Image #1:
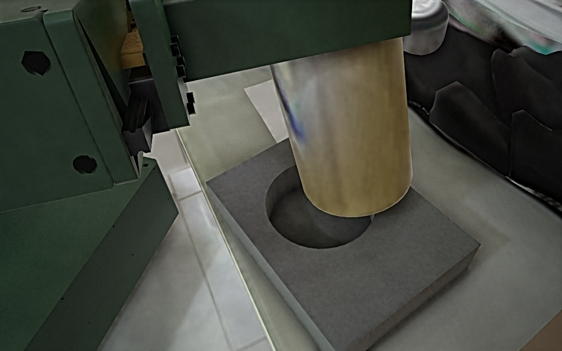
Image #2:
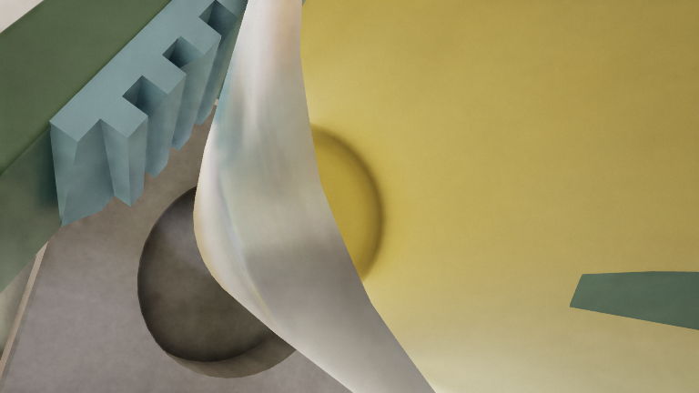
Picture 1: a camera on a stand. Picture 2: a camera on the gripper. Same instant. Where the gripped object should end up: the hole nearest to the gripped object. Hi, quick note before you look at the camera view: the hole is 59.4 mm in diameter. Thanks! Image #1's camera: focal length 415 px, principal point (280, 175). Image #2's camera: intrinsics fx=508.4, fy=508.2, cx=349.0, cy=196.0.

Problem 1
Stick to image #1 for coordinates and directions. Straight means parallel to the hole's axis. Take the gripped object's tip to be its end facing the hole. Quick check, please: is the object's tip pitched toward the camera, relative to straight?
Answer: Yes

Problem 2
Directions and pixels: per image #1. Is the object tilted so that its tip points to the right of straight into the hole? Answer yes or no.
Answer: yes

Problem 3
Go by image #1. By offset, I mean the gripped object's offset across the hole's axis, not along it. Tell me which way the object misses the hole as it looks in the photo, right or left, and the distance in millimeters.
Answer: Right, 19.2 millimeters

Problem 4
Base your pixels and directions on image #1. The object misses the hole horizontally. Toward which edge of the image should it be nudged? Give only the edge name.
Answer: left

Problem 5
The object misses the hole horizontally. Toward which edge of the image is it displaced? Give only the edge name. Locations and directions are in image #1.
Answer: right

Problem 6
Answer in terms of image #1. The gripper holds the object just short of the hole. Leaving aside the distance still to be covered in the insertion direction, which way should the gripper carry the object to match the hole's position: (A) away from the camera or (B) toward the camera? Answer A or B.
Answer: B
